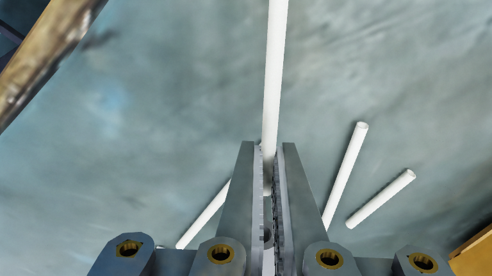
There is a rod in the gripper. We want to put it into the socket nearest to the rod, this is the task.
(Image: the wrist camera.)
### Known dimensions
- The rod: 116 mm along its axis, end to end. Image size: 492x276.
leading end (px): (265, 191)
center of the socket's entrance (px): (261, 234)
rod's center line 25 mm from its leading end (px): (269, 140)
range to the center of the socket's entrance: 17.6 cm
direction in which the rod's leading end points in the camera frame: [-0.02, 0.82, 0.58]
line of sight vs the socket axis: 35°
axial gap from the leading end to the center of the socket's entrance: 33.0 mm
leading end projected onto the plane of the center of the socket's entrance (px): (261, 240)
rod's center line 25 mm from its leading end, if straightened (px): (269, 144)
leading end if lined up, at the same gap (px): (265, 185)
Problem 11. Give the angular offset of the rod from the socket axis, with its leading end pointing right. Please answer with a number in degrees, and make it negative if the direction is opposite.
1
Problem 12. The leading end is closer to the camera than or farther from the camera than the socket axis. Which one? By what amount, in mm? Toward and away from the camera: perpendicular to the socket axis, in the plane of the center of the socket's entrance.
3.2 mm closer
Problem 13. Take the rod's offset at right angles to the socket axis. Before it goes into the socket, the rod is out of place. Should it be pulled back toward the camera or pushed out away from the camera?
Pushed out
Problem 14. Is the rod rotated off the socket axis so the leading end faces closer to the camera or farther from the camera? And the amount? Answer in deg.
5° closer
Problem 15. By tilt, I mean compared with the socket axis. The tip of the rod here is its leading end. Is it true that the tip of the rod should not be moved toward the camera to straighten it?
Yes
